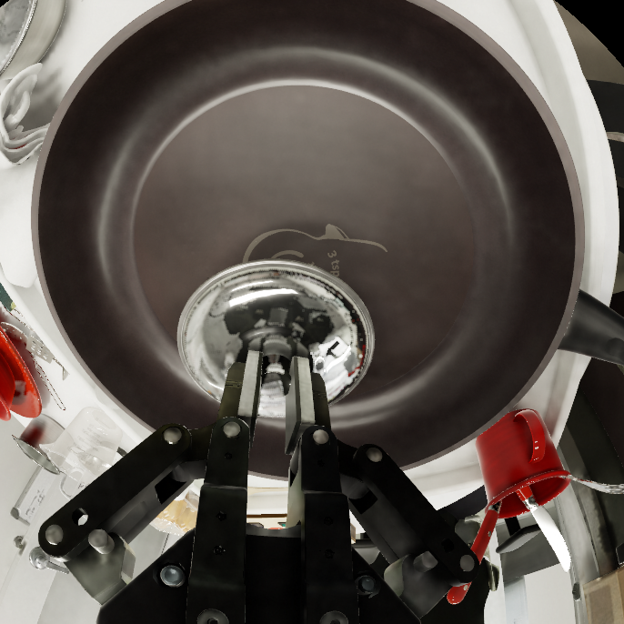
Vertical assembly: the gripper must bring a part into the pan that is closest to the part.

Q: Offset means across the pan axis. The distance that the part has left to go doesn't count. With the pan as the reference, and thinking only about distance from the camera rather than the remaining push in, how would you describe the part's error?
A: Further from the camera than the target
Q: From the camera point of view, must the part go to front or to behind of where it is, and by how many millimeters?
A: To front, 14.0 mm
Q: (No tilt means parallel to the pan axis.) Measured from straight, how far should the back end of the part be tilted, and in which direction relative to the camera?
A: 2°, away from the camera
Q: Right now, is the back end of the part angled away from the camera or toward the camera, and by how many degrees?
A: Toward the camera, 2 degrees
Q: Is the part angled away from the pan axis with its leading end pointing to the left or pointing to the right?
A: Left
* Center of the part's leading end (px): (275, 351)
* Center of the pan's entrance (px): (284, 320)
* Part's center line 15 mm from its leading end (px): (274, 373)
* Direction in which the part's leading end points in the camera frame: [0.02, -0.62, 0.78]
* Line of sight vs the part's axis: 39°
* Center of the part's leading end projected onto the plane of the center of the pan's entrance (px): (277, 343)
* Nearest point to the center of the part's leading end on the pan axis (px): (282, 329)
